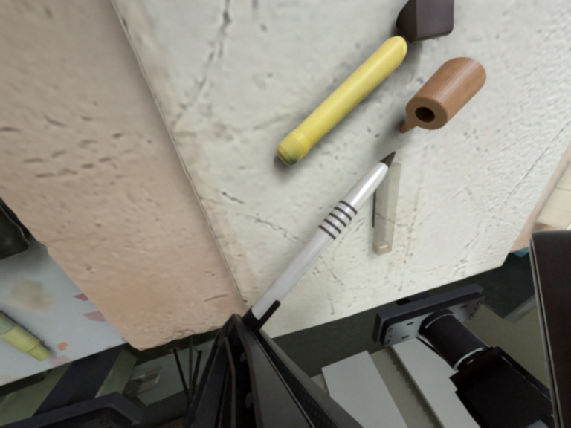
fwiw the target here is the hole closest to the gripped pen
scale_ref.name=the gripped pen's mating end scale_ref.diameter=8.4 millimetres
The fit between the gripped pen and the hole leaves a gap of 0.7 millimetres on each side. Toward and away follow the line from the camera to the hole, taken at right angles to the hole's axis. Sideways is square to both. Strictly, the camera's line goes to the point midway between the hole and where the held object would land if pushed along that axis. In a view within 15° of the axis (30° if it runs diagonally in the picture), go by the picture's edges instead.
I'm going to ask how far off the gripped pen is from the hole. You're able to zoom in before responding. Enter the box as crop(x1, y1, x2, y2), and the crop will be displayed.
crop(330, 50, 490, 210)
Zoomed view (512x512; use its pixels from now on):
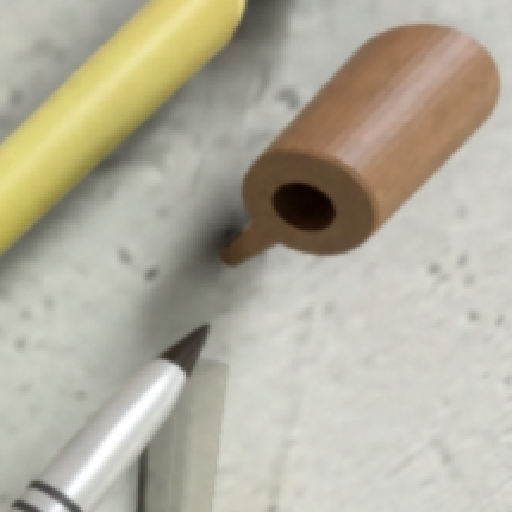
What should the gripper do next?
Tilt the gripped pen's rear end 3° left and 11° farther from the camera, pivoting on its leading end. Shift the gripped pen 2 mm left and 3 mm farther from the camera. Then push it straight in.
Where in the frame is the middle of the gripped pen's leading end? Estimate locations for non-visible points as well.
(208, 324)
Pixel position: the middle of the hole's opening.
(302, 207)
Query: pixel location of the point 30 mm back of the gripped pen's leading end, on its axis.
(84, 470)
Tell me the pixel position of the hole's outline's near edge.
(319, 189)
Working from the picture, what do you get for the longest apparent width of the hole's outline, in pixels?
66 px
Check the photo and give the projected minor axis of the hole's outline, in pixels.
45 px
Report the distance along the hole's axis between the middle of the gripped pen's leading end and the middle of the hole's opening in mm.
23 mm
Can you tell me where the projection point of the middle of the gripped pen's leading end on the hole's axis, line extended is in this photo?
(191, 324)
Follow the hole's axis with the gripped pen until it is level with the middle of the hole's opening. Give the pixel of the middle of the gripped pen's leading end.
(325, 203)
